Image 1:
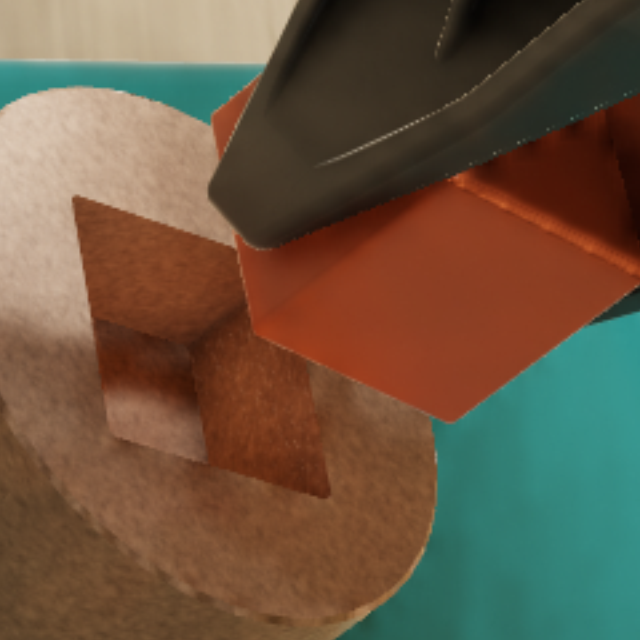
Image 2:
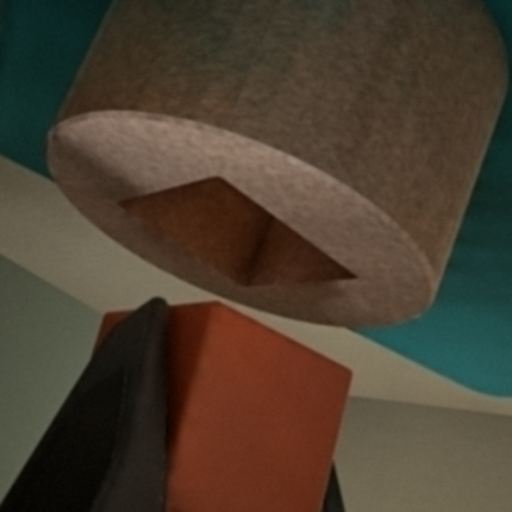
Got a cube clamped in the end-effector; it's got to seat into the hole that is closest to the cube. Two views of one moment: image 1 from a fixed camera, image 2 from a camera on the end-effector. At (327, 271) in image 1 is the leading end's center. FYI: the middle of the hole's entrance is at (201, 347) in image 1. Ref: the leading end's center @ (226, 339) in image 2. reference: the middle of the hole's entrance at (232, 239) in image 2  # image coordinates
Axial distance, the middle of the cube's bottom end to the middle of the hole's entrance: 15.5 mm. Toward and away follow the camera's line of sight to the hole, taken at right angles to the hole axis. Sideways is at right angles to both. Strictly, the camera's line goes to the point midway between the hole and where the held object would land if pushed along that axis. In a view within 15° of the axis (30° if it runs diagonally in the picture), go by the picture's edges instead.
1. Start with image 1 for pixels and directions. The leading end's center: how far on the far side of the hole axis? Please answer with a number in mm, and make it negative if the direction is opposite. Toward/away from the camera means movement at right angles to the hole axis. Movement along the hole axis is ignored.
5

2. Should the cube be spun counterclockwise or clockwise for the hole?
Counterclockwise

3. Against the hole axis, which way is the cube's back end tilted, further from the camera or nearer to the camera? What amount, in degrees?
further, 6°

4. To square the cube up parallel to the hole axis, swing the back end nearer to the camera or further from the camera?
nearer

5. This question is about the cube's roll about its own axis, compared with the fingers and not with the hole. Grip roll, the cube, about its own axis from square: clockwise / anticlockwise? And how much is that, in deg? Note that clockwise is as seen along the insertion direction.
0°
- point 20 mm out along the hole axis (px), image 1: (320, 250)
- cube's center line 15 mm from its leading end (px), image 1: (427, 194)
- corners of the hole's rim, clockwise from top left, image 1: (70, 193), (287, 265), (332, 501), (110, 435)
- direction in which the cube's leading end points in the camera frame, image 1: [-0.66, 0.55, 0.51]
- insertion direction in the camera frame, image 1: [-0.60, 0.53, 0.60]
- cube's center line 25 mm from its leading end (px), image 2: (184, 491)
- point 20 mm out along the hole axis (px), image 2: (186, 350)
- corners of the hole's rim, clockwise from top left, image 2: (114, 202), (218, 174), (360, 278), (243, 287)
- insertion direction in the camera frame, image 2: [0.37, -0.90, 0.21]
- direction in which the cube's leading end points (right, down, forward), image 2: [0.27, -0.94, 0.21]
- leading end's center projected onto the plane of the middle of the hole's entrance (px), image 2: (261, 253)
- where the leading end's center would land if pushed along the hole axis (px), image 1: (236, 346)
